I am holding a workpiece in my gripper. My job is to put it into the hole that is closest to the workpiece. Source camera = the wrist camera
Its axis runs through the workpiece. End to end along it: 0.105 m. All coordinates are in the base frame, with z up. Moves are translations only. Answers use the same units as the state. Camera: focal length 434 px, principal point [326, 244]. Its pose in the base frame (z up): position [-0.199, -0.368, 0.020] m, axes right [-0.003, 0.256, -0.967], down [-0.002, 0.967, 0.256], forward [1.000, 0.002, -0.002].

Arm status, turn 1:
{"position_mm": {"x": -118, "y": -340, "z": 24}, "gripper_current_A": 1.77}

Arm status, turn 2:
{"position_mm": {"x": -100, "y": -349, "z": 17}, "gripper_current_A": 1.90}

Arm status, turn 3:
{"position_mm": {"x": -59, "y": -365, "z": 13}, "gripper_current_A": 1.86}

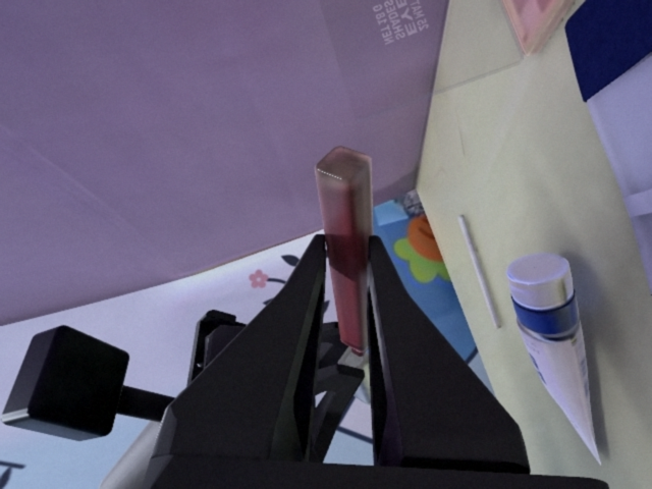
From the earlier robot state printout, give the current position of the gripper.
{"x": -59, "y": -365, "z": 13}
